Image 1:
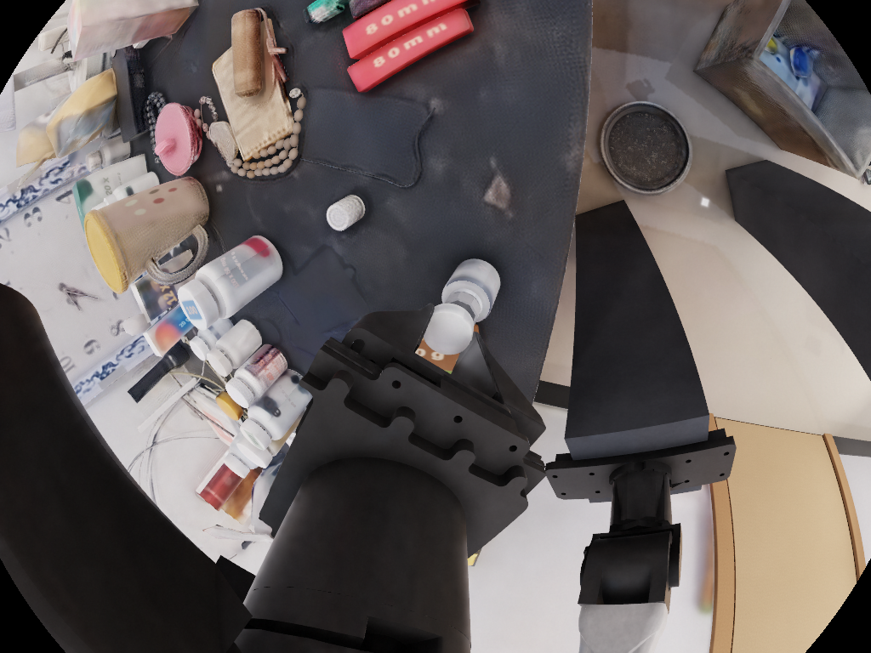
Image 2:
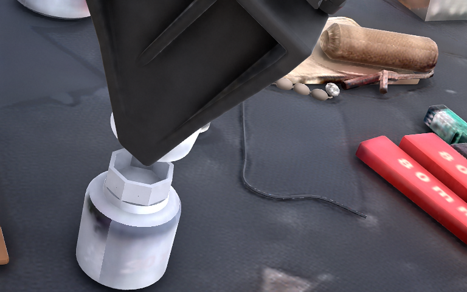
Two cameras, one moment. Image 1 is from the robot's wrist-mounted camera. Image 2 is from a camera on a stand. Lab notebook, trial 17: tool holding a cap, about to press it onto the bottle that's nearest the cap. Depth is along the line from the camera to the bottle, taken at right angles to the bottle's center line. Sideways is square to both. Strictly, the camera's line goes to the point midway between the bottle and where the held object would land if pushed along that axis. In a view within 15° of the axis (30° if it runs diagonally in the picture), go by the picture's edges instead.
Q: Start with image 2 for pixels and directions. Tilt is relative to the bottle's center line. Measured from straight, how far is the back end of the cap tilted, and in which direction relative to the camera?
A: 7.9°, toward the camera

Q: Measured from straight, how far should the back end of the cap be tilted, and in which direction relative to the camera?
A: 7.9°, away from the camera

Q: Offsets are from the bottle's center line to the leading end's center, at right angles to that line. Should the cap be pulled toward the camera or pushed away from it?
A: pulled

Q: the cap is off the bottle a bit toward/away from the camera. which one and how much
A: away, 2.2 mm

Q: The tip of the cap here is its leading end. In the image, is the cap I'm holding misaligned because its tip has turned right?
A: No

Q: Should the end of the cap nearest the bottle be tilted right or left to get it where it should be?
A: right
